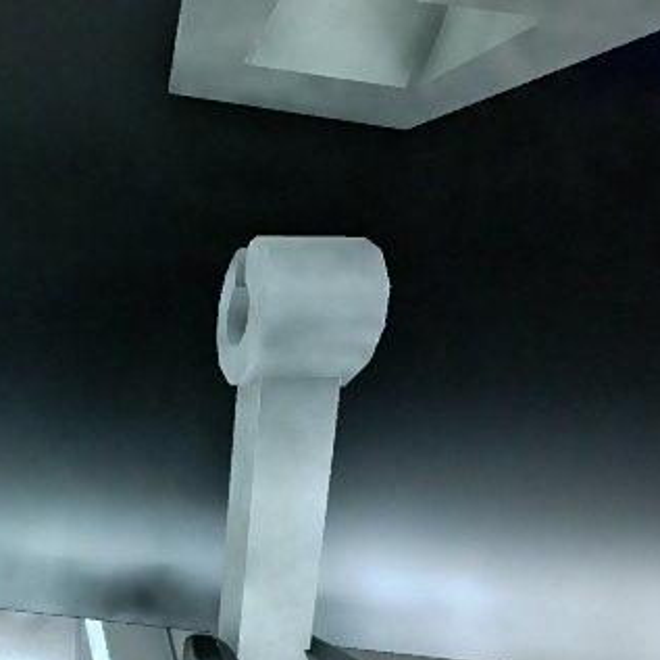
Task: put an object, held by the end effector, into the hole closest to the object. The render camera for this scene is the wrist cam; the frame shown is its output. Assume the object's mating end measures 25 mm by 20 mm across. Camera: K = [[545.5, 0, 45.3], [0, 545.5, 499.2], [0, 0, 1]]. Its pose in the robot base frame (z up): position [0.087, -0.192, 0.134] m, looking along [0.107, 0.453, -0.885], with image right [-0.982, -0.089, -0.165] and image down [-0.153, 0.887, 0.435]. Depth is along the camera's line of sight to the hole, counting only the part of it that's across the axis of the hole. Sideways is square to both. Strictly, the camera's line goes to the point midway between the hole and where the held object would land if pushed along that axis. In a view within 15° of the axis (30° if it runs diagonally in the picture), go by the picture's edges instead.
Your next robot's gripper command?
Swing the object's back end 14 deg left and 12 deg away from the camera, pivoting on its leading end. Twist it 8 deg counterclockwise, as seen from its back end. Shift the object 20 mm toward the camera. Then push it straight in.
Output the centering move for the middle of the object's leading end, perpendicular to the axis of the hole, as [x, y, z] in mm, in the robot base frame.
[4.8, -0.3, 19.1]
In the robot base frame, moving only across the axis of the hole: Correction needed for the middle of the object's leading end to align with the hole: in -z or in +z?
+z
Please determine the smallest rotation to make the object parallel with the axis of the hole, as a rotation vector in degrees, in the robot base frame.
[-15, 1, -11]
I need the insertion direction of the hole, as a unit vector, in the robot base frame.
[-0.07, -1.00, 0.00]
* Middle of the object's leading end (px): [299, 243]
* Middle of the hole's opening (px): [363, 45]
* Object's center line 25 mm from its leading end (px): [285, 388]
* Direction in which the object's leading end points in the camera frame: [0.01, -0.98, -0.20]
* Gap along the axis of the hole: 22 mm
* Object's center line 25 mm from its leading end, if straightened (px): [253, 381]
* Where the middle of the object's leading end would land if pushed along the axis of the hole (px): [352, 87]
